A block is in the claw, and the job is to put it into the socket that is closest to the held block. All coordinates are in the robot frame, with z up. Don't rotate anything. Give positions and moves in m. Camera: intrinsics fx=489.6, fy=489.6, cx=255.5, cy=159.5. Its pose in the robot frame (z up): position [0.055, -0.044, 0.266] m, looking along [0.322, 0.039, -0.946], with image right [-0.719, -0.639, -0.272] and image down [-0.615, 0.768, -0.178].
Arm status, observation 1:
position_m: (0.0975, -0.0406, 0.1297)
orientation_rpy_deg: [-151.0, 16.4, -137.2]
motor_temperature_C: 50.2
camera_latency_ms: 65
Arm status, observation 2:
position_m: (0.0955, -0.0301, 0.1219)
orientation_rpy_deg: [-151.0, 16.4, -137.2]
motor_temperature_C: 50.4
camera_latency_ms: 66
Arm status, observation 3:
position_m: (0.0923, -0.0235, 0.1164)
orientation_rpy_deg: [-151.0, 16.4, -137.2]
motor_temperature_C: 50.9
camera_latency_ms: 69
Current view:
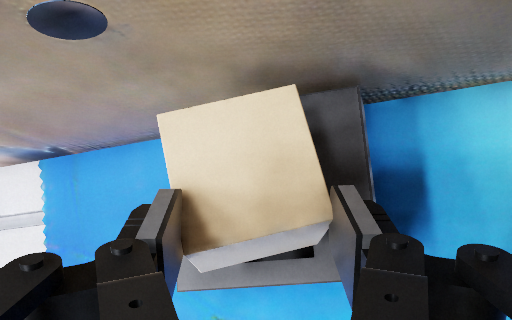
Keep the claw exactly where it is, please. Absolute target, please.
(0.0923, -0.0235, 0.1164)
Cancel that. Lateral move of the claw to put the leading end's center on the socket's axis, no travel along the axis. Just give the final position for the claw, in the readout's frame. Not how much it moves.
(0.0925, -0.0233, 0.1164)
